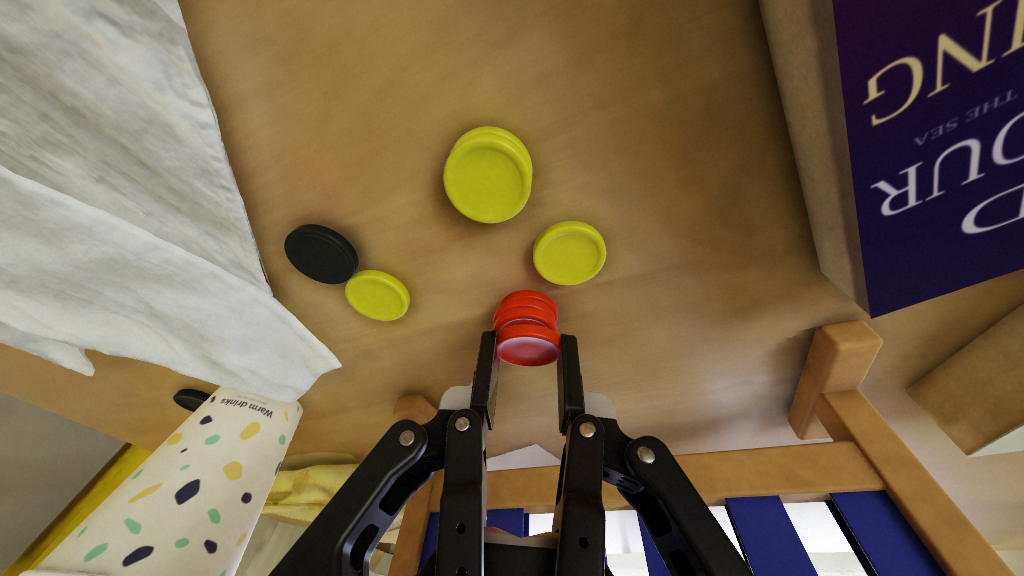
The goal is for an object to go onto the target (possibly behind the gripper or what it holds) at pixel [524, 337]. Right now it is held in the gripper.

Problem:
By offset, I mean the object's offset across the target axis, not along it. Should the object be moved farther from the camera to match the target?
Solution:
Yes
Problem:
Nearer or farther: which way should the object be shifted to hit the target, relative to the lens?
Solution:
Farther
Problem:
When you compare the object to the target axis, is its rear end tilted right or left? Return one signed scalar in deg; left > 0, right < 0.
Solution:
1
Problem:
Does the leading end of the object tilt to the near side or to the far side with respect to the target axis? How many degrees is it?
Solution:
near side, 11°
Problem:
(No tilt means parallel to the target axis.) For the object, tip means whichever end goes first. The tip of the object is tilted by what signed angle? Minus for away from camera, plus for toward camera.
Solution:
+11°
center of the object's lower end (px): (528, 341)
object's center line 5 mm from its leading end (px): (527, 351)
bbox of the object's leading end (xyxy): [494, 323, 562, 357]
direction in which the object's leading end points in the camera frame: [0.07, -0.78, 0.62]
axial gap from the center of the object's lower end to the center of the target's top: 6.7 mm
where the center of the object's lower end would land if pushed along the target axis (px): (528, 330)
